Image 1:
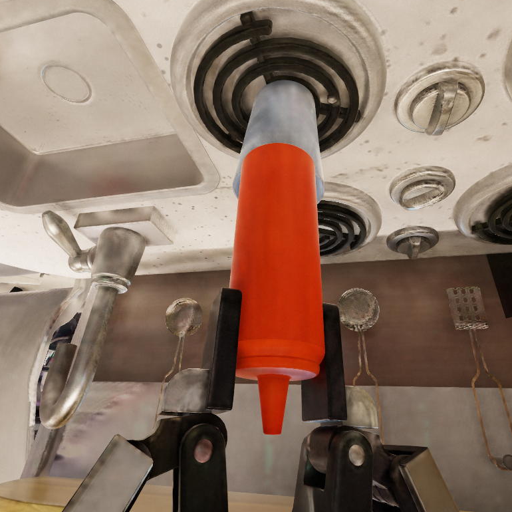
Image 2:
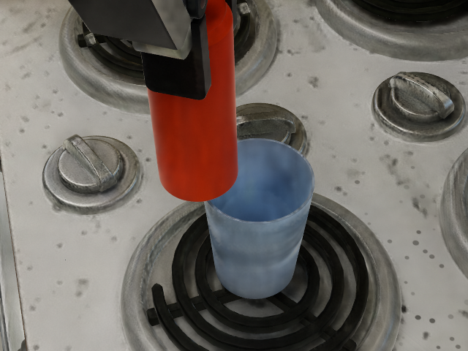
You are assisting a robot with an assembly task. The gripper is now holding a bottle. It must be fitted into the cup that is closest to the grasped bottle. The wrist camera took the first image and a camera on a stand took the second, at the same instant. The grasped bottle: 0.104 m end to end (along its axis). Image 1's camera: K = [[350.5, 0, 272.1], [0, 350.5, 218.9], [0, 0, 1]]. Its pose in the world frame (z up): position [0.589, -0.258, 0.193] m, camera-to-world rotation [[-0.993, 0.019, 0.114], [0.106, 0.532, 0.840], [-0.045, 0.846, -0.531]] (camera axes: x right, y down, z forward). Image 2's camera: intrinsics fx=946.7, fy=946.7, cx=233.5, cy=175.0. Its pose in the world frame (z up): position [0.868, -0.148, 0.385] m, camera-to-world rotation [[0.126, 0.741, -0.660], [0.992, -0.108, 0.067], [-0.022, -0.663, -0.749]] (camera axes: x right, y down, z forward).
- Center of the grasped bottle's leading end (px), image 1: (278, 167)
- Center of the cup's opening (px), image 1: (278, 190)
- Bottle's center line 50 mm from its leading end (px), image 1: (275, 267)
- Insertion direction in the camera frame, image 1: [0.04, -0.85, 0.53]
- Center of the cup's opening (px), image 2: (257, 179)
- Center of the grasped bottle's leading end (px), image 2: (198, 173)
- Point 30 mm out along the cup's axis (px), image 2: (257, 130)
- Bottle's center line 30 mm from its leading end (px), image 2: (194, 122)
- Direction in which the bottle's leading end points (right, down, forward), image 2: [0.03, 0.68, 0.74]
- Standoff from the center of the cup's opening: 5.0 mm
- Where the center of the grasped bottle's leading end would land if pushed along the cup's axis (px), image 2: (199, 181)
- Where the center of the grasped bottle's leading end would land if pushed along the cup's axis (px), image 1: (278, 158)

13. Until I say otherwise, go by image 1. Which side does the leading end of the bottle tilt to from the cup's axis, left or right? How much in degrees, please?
Left, 1°

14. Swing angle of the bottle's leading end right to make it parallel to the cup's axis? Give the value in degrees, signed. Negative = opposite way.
+1
